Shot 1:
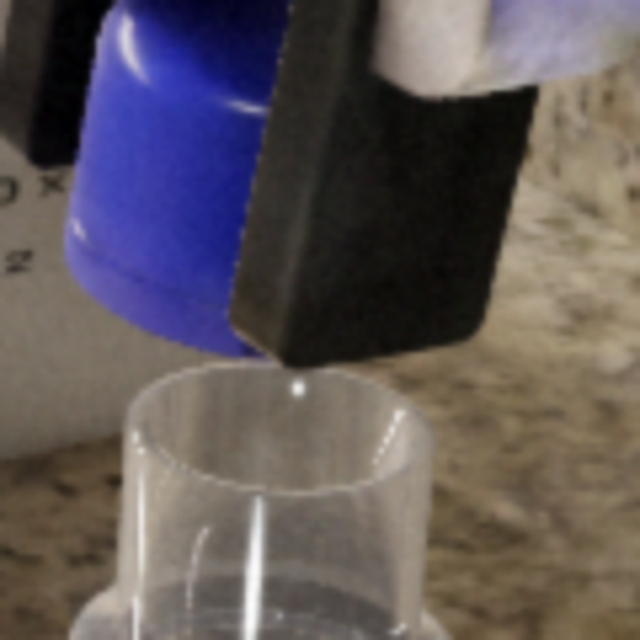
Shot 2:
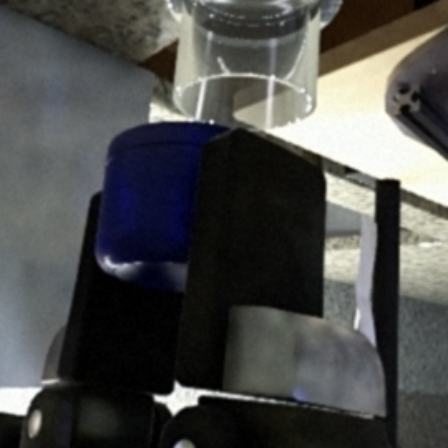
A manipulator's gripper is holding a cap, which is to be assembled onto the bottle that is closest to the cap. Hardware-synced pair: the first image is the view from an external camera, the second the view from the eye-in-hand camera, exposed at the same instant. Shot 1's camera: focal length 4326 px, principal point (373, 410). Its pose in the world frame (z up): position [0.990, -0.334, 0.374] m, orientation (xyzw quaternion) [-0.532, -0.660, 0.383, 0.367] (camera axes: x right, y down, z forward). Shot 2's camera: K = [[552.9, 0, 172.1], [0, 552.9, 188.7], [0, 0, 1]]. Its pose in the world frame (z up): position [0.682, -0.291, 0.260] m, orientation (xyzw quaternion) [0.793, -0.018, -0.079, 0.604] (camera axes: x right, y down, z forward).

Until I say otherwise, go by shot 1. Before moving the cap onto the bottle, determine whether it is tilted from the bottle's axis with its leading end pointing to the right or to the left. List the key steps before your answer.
Leading end at (247, 273)
10 mm back along its center line: (266, 165)
If it were straight, that would be at (255, 161)
The difference has a component of 11.7 px to the right
At about 12.35 px/mm, that's 11.7 / 12.35 = 0.9 mm
Its back end leans asin(0.9 / 10) = 5° that way, so its leading end points to the left
Final answer: left

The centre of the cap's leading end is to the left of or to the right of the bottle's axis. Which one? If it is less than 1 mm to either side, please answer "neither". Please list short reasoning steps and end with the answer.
Leading end at (247, 273), bottle at (281, 429)
Gap along the axis ≈ 9.2 mm
Pushed straight on, it lands at (240, 374)
Its miss has a component of 44.8 px to the left
Scale that way ≈ 12.2 px/mm
Offset = 44.8 / 12.2 = 3.7 mm
Final answer: left

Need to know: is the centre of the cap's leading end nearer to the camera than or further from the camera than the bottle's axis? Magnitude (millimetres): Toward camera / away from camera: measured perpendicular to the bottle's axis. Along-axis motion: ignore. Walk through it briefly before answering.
Shot 1: leading end at (247, 273), bottle at (281, 429)
Shot 2: leading end at (190, 159), bottle at (243, 104)
Let g be the gap along the axis, d the offset away from shot 1's camera, and s the offset to the right in shot 1
s ≈ -3.7 mm
In shot 1 it looks 12.5 mm out along the axis: 0.9 g + 0.44 d = 12.5
In shot 2 it looks -8.8 mm across the axis (right is positive): -0.98 d - 0.19 s = -8.8
Solving: g = 9.1 mm, d = 9.7 mm
Final answer: 9.7 mm further

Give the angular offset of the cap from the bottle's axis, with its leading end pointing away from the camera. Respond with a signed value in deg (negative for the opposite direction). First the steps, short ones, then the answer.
If it were straight, the cap would be seen about 66° from end-on
It's seen about 63° from end-on
Its back end leans 66 - 63 = 3° nearer to the camera, so its leading end points further from the camera
Final answer: 3
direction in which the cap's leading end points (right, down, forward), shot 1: [-0.17, 0.86, 0.47]
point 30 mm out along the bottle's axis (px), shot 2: (230, 273)
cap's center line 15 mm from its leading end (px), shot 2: (184, 237)
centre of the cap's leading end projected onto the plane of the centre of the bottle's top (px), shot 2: (195, 113)

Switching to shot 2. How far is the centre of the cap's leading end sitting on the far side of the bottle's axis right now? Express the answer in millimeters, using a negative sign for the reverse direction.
5.9

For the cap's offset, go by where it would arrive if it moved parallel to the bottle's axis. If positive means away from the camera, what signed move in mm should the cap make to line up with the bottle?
-5.9 mm

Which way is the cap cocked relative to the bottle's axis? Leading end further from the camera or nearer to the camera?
further

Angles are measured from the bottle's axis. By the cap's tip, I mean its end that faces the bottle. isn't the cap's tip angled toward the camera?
no
